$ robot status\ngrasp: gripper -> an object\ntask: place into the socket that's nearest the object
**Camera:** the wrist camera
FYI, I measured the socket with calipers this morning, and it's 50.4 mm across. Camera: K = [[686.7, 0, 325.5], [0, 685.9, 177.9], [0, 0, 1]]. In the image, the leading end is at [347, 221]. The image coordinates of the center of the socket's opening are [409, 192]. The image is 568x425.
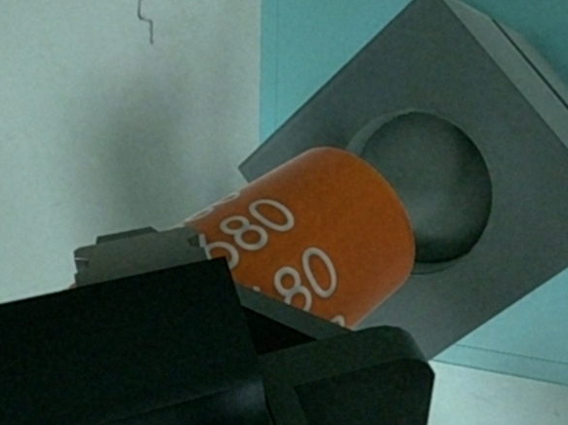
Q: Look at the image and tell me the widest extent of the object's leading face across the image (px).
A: 164
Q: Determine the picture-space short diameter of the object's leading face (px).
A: 105
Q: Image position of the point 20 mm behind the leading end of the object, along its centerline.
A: [299, 255]
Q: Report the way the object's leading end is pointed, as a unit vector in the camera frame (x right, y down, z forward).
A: [0.65, -0.40, 0.64]
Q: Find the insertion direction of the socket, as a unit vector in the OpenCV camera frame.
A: [0.43, -0.09, 0.90]
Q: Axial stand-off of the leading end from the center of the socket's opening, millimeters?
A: 27.6 mm
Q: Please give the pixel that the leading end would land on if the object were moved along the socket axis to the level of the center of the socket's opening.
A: [382, 209]
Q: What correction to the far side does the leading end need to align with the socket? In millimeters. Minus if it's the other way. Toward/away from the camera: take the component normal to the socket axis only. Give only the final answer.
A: -10.6
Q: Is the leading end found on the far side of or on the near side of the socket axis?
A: far side
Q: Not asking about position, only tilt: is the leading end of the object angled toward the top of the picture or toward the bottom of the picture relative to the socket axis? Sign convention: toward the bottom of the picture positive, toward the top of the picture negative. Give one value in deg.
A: -12
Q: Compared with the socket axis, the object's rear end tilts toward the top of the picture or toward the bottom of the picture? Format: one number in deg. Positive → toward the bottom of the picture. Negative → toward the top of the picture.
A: 12
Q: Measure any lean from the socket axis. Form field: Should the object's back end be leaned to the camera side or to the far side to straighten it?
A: The back end should be leaned 24° to the camera side.
